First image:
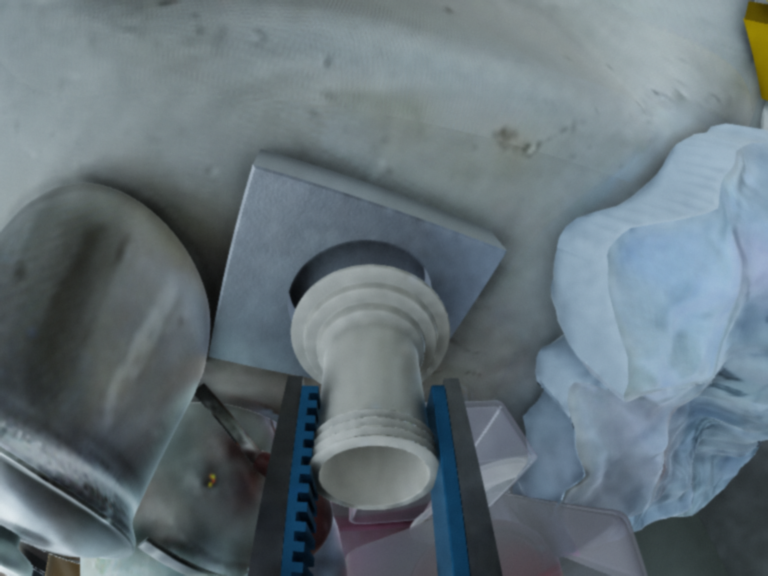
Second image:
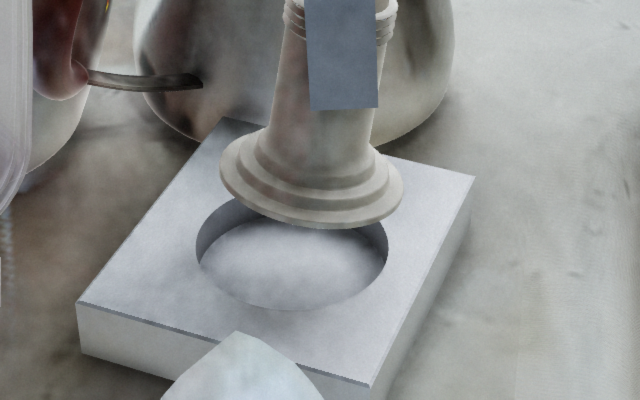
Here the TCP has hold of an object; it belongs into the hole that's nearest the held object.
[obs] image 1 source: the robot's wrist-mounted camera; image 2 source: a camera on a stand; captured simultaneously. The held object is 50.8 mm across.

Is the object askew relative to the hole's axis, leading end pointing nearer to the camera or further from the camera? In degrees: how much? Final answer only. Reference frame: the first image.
8.9 deg further
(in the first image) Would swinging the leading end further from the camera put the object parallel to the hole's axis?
No
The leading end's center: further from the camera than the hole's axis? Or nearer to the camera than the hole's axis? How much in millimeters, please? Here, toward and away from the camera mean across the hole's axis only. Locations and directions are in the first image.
5.0 mm nearer
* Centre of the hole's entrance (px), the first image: (361, 304)
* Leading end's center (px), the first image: (370, 336)
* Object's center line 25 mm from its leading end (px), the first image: (371, 390)
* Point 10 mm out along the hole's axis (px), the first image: (364, 321)
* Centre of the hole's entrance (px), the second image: (292, 244)
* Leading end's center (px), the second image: (311, 179)
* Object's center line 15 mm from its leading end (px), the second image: (319, 130)
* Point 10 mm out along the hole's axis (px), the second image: (292, 216)
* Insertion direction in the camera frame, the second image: [-0.01, 0.79, 0.62]
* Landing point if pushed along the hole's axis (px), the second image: (310, 245)
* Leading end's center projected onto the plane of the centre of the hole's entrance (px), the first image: (361, 293)
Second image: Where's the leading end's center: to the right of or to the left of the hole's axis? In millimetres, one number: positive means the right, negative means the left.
5.1
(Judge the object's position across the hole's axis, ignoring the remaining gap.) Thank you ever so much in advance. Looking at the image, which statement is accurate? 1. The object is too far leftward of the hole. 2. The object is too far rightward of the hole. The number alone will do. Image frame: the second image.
2
